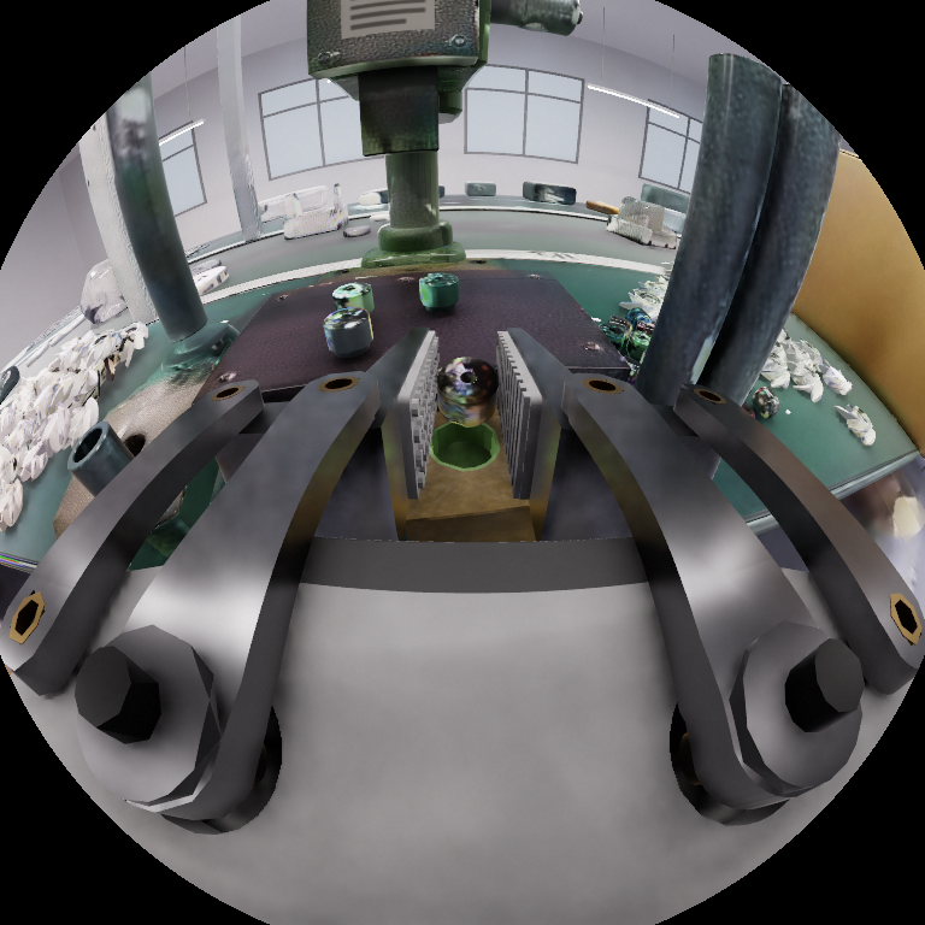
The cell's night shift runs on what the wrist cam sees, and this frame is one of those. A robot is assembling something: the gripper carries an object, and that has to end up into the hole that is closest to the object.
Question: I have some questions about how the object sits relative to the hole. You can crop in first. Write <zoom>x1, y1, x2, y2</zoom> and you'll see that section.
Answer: <zoom>360, 330, 540, 510</zoom>
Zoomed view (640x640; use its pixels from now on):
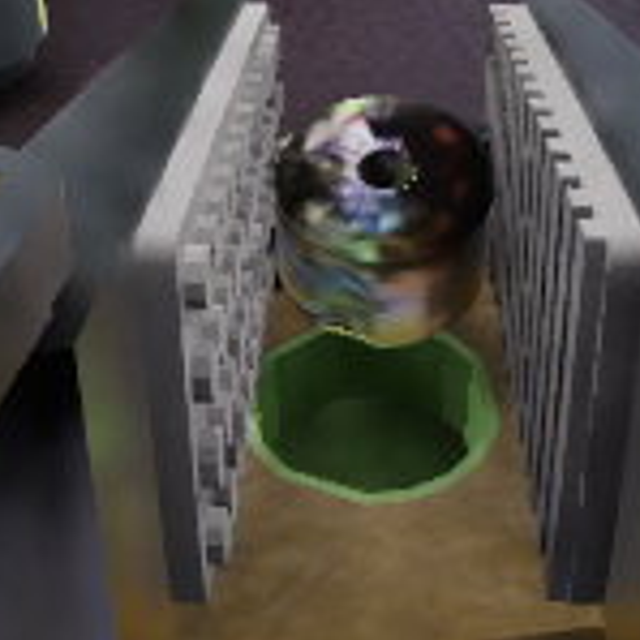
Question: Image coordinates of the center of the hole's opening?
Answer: (371, 402)
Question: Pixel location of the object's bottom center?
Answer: (382, 289)
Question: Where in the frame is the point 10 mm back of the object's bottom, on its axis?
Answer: (383, 220)
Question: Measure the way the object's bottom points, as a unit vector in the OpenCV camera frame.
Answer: [0.00, 0.47, 0.88]
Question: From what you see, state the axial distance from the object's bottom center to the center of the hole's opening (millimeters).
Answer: 4.2
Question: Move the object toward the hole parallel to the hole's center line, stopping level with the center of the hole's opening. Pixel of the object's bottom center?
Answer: (382, 322)
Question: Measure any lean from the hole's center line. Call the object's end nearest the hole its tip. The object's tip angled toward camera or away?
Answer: away
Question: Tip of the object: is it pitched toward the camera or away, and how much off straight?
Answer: Away, 12°
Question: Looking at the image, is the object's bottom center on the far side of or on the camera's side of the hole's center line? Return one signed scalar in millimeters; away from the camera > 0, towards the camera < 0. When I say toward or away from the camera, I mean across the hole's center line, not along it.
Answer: 10.5
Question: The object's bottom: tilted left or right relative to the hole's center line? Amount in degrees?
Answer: 0°
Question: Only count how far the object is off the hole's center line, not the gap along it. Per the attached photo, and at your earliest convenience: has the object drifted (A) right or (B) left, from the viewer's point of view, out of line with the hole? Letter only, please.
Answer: A
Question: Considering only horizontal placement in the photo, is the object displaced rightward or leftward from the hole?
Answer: It's displaced rightward.
